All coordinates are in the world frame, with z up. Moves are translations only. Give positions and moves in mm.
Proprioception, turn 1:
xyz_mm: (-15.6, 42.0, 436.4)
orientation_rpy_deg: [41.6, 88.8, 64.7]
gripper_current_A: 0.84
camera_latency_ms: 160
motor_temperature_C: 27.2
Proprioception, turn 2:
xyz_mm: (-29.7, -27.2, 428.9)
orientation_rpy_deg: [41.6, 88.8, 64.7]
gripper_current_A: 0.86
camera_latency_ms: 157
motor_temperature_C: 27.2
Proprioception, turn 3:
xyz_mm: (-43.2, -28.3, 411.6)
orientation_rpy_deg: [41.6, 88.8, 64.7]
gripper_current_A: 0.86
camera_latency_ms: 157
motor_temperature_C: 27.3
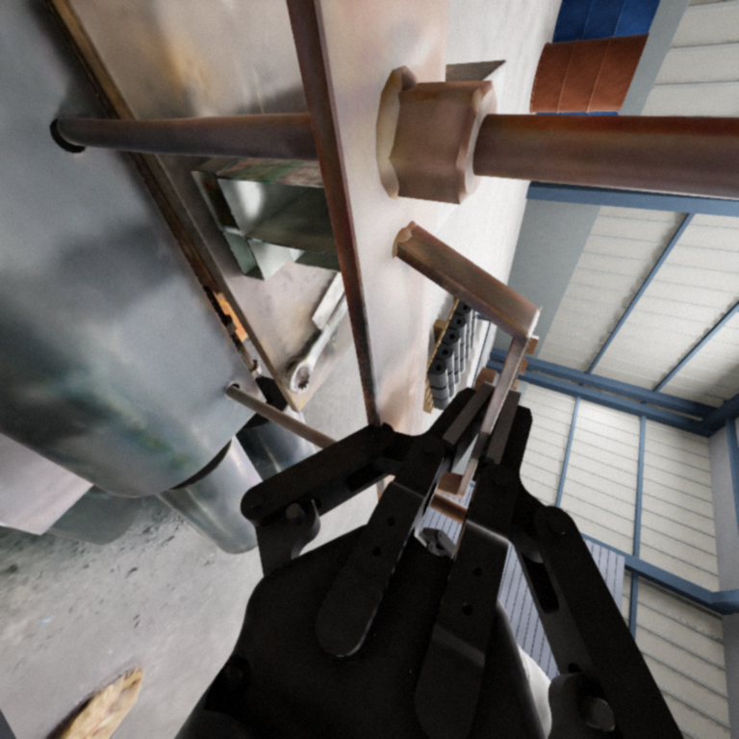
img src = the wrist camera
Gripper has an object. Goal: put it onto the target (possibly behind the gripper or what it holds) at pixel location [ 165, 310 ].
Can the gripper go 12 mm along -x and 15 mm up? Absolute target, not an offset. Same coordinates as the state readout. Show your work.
Now at (-43.2, -28.3, 411.6)
Move by (-12.0, 0.0, 15.0)
x: -43.2 - 12.0 = -55.2
y: -28.3 + 0.0 = -28.3
z: 411.6 + 15.0 = 426.6
Final answer: (-55.2, -28.3, 426.6)

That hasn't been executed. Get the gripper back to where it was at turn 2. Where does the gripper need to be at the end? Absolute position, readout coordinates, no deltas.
(-29.7, -27.2, 428.9)
